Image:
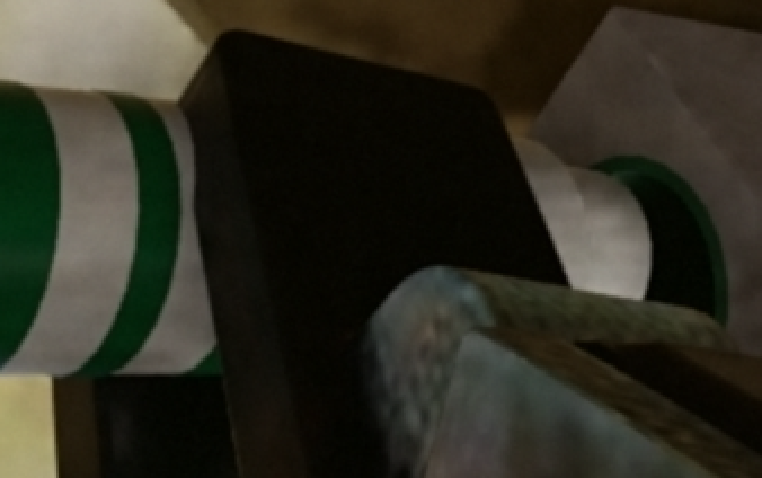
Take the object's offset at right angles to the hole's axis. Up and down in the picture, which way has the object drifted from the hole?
Up
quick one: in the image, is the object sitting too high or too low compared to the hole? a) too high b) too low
a
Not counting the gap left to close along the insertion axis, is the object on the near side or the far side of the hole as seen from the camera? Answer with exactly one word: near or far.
far
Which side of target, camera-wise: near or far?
Far.
